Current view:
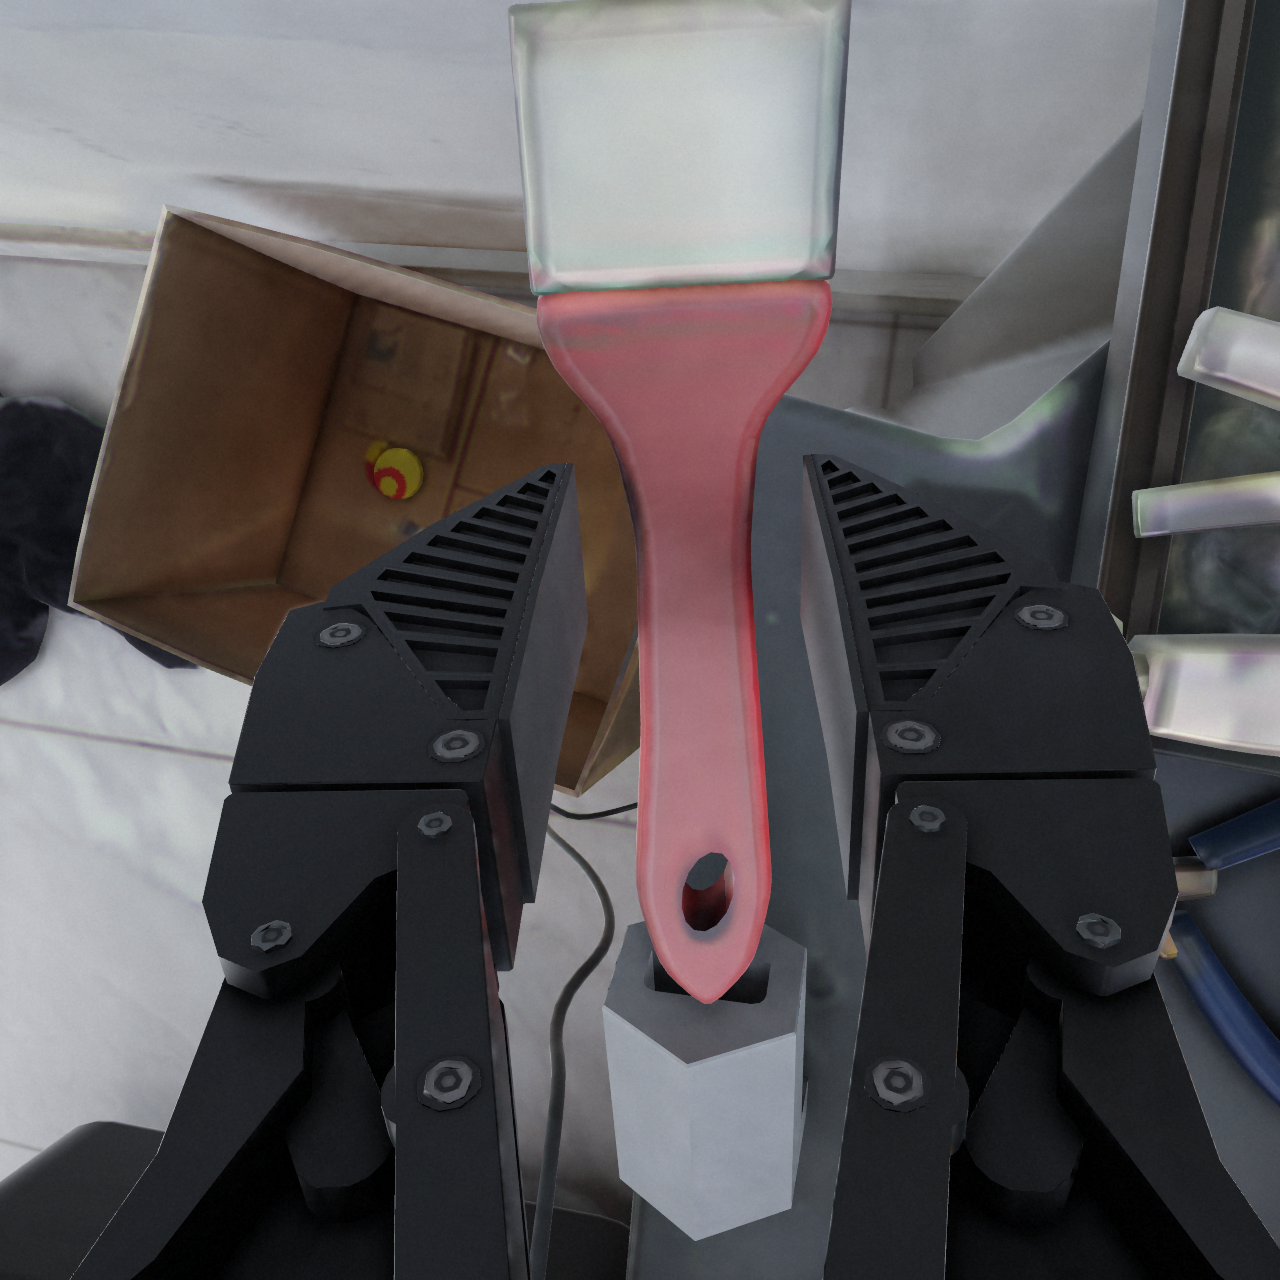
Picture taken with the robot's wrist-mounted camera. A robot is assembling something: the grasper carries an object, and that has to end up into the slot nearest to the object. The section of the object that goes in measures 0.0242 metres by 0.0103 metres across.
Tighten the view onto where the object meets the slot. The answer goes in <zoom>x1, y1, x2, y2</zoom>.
<zoom>410, 650, 930, 1170</zoom>
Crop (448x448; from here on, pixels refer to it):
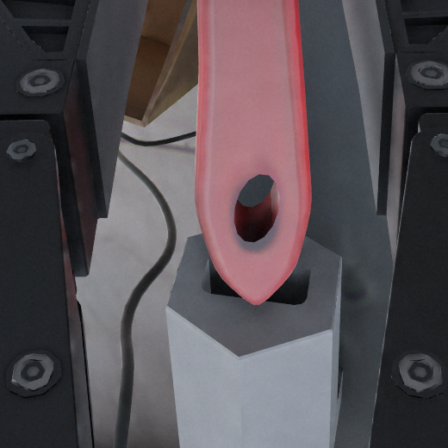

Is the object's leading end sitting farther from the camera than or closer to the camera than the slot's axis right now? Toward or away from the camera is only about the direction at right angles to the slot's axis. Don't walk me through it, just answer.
Closer

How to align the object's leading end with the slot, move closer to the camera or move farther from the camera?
Farther

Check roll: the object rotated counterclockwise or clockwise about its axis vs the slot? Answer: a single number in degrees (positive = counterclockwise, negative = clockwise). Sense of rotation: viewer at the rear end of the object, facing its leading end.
+11

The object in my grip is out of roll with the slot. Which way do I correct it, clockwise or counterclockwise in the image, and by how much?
Clockwise, by 11°.

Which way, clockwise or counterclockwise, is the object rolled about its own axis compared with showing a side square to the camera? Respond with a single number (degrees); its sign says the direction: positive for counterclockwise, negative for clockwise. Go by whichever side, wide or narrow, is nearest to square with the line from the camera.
0

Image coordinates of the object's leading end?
[255, 291]

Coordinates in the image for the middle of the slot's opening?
[255, 280]

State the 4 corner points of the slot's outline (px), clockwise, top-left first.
[208, 255], [311, 269], [305, 306], [198, 292]

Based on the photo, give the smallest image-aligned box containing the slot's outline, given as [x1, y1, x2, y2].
[198, 255, 311, 306]

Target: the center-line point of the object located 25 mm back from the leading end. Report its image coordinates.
[253, 209]

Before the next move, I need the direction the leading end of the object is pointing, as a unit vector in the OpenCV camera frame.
[0.05, 0.85, 0.52]

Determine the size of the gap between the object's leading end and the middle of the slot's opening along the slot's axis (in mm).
9.5

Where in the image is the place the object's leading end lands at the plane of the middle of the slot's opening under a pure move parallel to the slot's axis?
[256, 319]

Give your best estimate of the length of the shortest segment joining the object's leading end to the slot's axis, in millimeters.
11.6
